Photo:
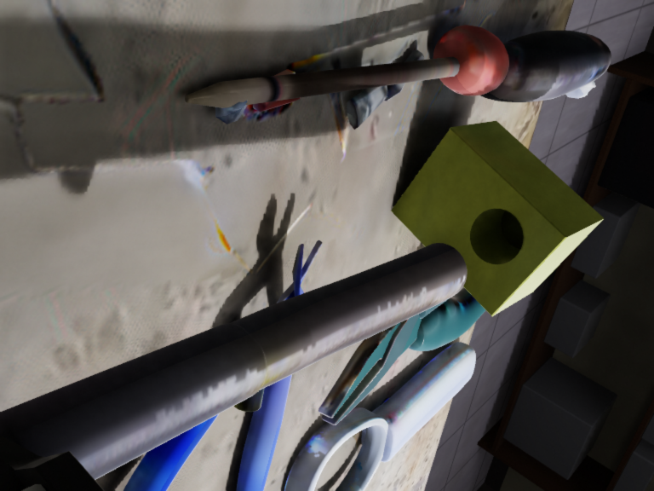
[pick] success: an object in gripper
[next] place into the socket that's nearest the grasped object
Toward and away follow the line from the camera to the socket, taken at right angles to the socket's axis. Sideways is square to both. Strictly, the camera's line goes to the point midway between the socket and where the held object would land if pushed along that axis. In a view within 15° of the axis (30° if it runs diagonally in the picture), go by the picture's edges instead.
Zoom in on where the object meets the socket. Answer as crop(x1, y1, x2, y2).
crop(280, 100, 560, 380)
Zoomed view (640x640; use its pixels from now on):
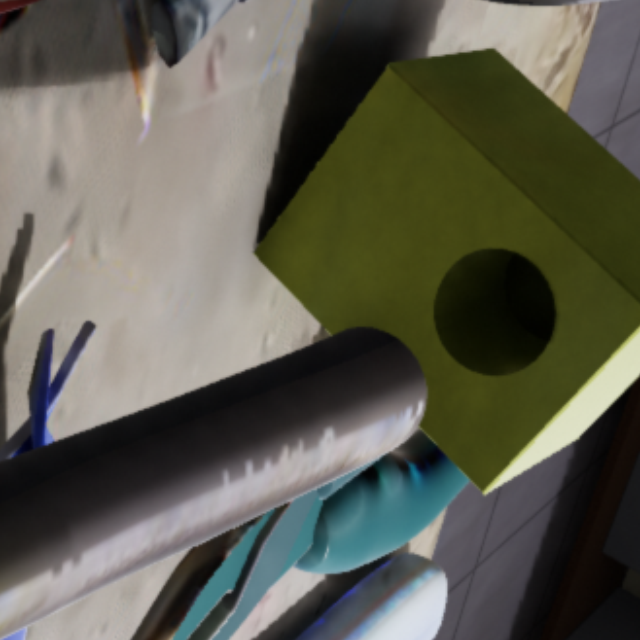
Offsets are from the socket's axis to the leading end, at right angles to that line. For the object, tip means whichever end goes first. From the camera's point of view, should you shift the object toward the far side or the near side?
The near side
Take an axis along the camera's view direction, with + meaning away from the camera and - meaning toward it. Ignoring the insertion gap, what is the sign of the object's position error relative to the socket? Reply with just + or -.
+
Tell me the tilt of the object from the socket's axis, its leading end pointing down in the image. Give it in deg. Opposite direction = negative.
0
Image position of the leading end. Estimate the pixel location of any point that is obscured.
[369, 388]
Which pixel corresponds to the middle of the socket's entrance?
[492, 312]
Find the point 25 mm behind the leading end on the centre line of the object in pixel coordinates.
[266, 435]
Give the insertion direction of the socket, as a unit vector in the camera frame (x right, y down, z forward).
[0.63, -0.20, 0.75]
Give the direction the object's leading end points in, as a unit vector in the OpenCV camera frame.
[0.64, -0.21, 0.74]
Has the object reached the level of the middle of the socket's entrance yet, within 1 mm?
no
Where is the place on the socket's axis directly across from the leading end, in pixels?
[381, 358]
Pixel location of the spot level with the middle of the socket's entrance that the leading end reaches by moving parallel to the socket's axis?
[481, 338]
